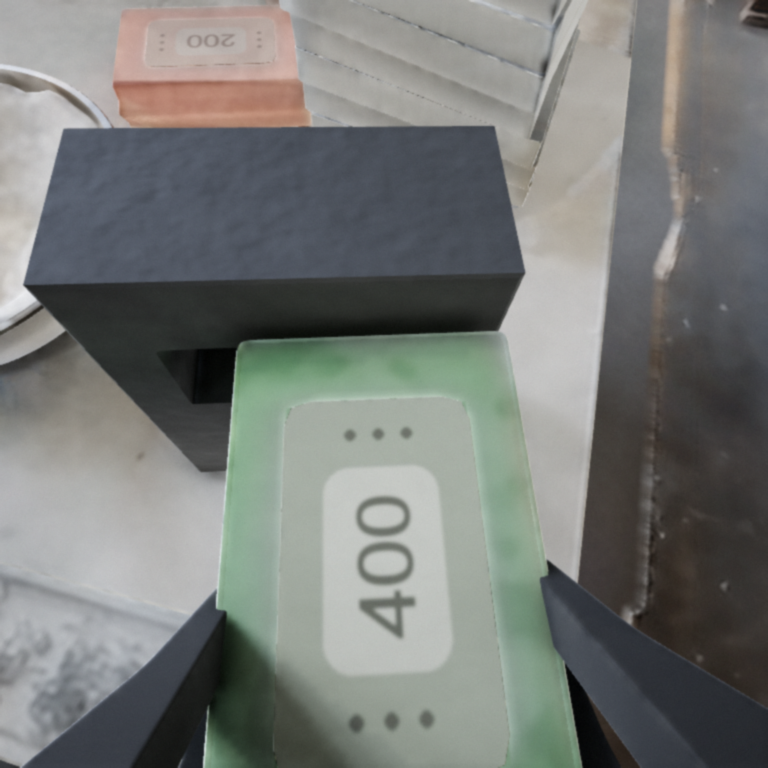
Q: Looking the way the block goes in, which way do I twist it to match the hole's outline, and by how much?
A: Clockwise, 2°
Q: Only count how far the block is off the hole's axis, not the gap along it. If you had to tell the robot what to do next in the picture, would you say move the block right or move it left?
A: I'd say move it left.
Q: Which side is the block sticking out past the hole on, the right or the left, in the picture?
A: right
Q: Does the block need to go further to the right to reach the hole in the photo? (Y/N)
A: N
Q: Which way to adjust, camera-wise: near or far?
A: Far.
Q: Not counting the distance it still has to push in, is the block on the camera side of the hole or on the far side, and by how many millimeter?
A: On the camera side, 13.6 mm.
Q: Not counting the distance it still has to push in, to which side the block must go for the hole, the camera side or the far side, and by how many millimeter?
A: To the far side, 13.6 mm.
